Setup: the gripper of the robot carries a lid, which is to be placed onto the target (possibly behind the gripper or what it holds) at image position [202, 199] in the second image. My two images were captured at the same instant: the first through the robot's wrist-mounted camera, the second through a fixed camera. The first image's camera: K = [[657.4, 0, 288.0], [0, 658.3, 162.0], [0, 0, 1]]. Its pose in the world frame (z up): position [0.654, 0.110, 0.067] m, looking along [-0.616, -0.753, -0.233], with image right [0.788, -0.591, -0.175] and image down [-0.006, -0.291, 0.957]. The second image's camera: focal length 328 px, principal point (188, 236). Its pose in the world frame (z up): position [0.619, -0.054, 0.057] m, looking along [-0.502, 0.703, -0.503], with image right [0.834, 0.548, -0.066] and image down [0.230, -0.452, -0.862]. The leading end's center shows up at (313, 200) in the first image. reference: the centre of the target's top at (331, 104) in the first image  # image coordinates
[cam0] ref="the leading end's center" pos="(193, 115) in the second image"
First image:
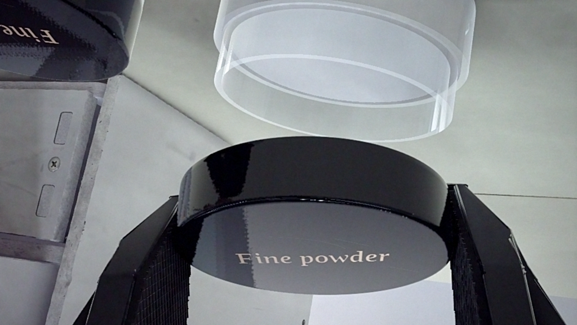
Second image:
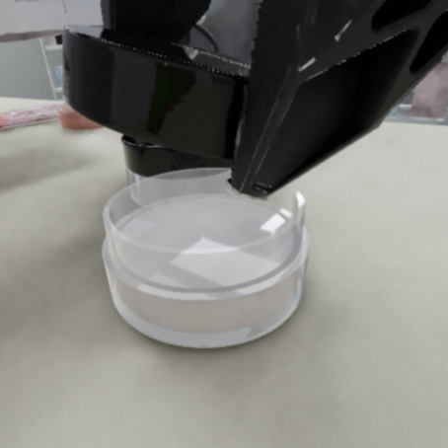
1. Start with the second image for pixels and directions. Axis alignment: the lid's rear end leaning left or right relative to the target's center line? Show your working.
Leading end at (193, 115)
10 mm back along its center line: (203, 63)
If it were straight, that would be at (190, 62)
The difference has a component of 13.3 px right
At about 5.06 px/mm, that's 13.3 / 5.06 = 2.6 mm
Its rear end leans asin(2.6 / 10) = 15° that way, so its leading end points left
So: Right
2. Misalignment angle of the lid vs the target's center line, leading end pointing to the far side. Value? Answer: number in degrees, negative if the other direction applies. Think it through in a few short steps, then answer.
If it were straight, the lid would be seen about 80° from end-on
It's seen about 78° from end-on
Its rear end leans 80 - 78 = 2° to the near side, so its leading end points to the far side
So: 2
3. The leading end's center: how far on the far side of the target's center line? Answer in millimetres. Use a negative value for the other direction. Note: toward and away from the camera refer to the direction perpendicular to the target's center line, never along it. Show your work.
The second image: leading end at (193, 115), target at (202, 199)
The first image: leading end at (313, 200), target at (331, 104)
Let g be the gap along the axis, d the offset away from the second image's camera, and s the offset to the right in the second image
s ≈ -1.1 mm
In the second image it looks 18.0 mm out along the axis: 0.91 g + 0.41 d = 18.0
In the first image it looks -0.2 mm across the axis (right is positive): -0.94 d + 0.35 s = -0.2
Solving: g = 19.9 mm, d = -0.2 mm
So: -0.2
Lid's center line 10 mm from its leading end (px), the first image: (311, 249)
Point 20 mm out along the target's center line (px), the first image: (314, 201)
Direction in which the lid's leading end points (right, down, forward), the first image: [0.05, -0.89, 0.46]
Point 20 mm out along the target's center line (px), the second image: (197, 113)
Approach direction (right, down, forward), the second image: [0.07, 0.86, 0.50]
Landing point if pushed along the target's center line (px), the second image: (197, 200)
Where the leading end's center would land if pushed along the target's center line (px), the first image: (329, 106)
